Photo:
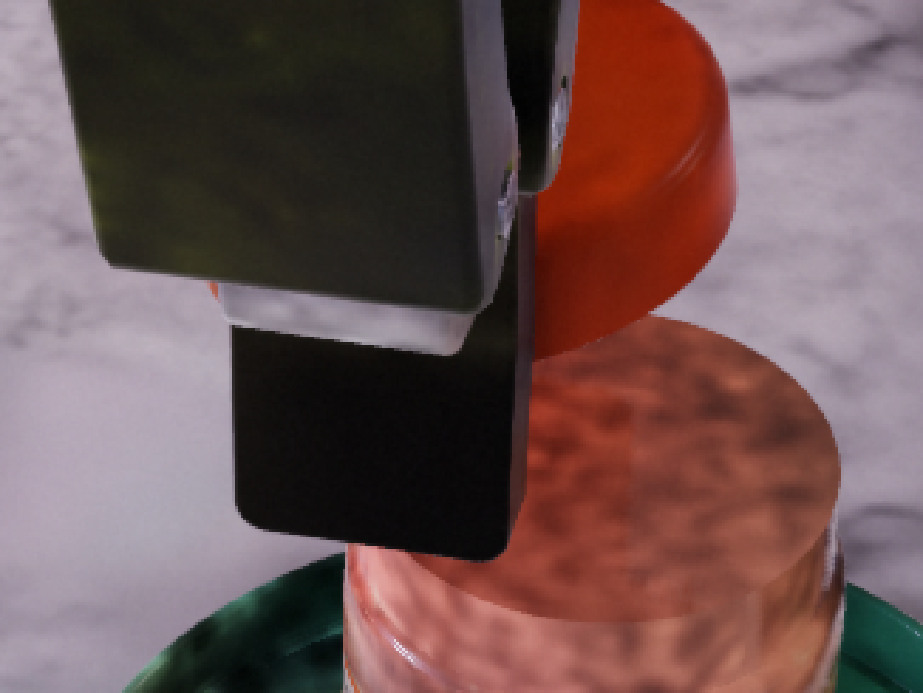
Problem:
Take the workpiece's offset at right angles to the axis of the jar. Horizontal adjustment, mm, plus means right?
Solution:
11.3 mm
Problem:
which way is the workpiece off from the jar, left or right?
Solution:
left
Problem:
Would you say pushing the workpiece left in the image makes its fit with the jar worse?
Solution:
Yes
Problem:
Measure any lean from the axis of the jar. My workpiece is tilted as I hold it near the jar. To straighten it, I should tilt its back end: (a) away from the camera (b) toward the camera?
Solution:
b
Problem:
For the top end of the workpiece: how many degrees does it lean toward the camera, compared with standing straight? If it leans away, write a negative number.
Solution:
-2°
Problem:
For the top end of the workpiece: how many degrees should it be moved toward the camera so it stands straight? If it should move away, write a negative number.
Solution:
+2°
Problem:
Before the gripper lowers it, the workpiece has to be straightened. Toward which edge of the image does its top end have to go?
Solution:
Right
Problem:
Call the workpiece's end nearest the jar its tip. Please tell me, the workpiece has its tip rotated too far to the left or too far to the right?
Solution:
Too far to the right.
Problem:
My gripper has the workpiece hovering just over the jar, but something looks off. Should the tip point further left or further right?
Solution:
Further left.
